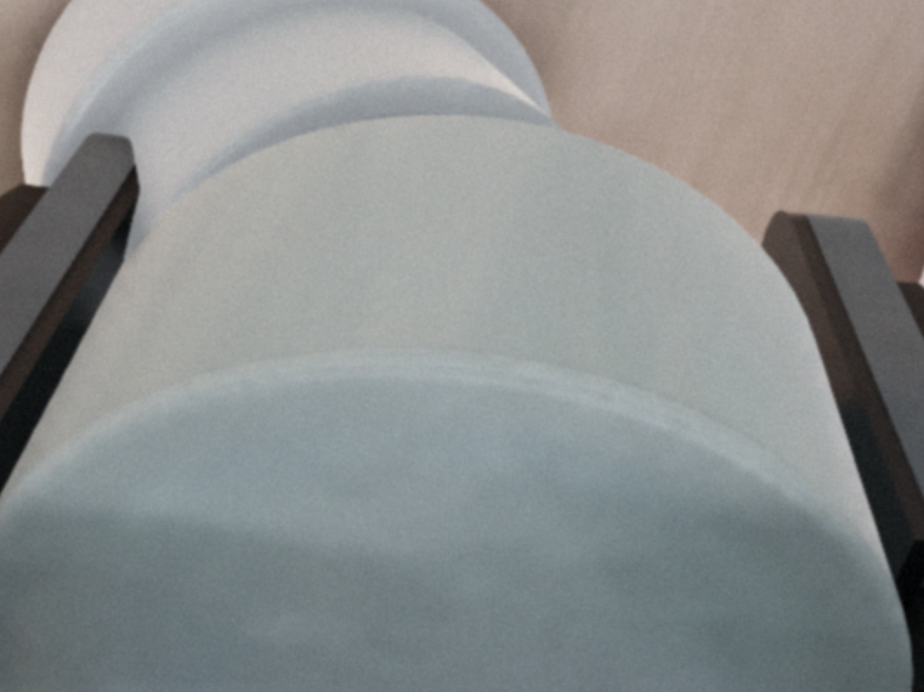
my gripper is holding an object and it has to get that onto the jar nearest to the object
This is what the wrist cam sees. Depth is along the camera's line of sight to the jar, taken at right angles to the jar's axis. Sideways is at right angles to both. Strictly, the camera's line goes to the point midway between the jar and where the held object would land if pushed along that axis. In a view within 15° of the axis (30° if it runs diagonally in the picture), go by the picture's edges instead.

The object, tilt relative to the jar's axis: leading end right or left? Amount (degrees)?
25 degrees right
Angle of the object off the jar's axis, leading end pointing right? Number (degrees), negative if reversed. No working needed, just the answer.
+25
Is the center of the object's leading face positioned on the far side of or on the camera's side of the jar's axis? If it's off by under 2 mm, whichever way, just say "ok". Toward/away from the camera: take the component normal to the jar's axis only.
ok
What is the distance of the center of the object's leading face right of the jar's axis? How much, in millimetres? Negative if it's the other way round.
+0.1
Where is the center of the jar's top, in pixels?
(384,320)
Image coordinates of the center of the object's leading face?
(453,431)
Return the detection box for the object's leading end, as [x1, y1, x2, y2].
[92, 114, 823, 656]
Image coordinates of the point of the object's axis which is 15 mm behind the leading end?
(439,603)
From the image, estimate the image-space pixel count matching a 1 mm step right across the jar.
12.0
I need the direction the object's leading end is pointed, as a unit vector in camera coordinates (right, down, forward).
[0.05, -0.53, 0.84]
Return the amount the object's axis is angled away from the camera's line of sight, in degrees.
45
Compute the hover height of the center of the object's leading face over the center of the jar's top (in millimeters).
14.7
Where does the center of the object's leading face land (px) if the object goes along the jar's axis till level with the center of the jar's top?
(387,322)
